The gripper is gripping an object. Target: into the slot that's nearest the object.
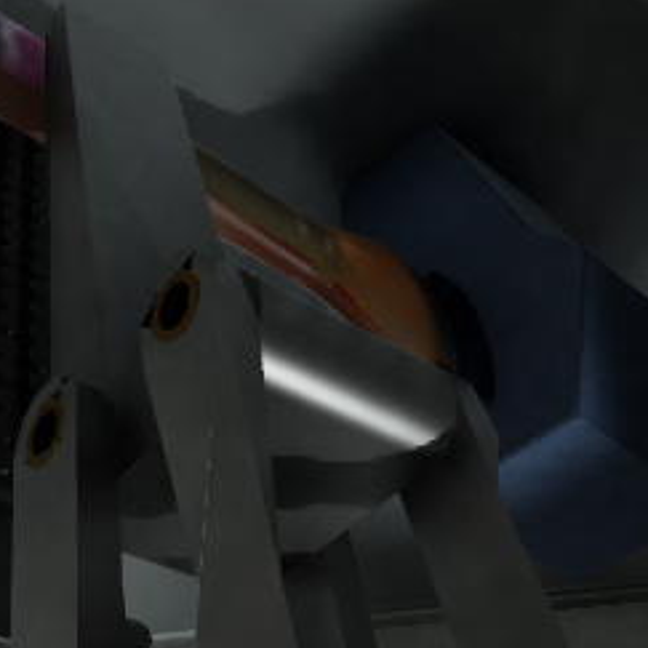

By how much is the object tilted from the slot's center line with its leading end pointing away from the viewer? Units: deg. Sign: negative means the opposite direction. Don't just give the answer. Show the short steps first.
If it were straight, the object would be seen about 45° from end-on
It's seen about 49° from end-on
Its rear end leans 49 - 45 = 4° away from the viewer, so its leading end points toward the viewer
Final answer: -4
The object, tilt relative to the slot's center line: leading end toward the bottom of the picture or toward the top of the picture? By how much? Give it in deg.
Up, 2°
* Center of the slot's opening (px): [454, 338]
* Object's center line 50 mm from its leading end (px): [243, 213]
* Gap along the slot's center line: 3.0 mm
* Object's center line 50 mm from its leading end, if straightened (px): [257, 209]
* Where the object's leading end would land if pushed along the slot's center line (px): [453, 340]
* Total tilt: 5°
